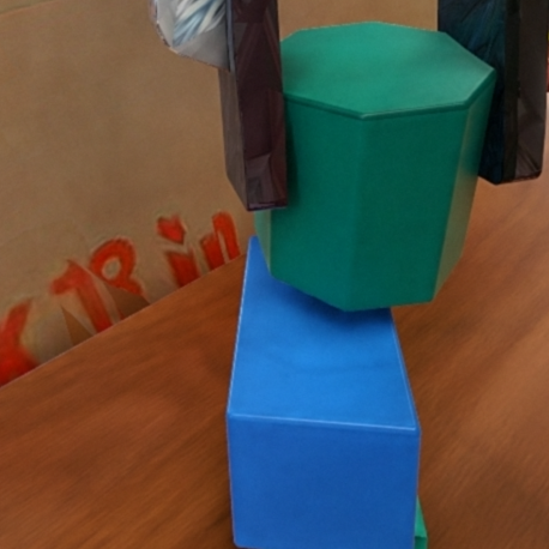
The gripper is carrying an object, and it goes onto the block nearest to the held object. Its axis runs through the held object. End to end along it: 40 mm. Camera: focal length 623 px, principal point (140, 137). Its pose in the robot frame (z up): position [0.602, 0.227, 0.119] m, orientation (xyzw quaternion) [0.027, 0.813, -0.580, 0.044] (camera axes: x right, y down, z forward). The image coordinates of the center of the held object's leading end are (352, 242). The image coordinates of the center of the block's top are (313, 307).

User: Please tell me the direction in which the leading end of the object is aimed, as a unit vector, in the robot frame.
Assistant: [0.01, -0.19, -0.98]
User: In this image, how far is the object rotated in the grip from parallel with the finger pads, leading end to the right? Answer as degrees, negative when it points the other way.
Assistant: 0
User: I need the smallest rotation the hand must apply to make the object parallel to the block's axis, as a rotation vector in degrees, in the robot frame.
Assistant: [11, 0, 0]
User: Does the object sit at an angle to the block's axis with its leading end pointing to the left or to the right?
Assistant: left
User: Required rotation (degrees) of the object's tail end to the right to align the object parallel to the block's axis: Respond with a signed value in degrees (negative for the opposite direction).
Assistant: -3
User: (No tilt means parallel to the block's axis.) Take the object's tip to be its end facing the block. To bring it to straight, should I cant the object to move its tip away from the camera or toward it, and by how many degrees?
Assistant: Tip toward the camera, 11°
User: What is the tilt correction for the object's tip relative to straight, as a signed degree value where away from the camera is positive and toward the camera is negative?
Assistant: -11°
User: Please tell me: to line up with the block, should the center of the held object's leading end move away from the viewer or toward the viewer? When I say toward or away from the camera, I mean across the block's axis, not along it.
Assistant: toward
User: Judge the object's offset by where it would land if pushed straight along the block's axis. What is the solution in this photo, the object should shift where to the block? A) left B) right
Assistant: A
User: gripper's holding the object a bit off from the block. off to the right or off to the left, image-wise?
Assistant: to the right
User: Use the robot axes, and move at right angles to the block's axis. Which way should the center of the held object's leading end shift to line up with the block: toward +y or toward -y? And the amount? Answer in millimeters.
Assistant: +y, 8.9 mm
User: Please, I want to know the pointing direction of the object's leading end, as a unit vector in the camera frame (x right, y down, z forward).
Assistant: [0.10, 0.86, 0.50]
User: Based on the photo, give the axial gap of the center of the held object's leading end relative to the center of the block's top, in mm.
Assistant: 8.7 mm
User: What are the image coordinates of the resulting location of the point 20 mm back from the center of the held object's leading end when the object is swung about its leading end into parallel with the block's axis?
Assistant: (353, 150)
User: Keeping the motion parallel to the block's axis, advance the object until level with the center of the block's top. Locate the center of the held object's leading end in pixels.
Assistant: (352, 278)
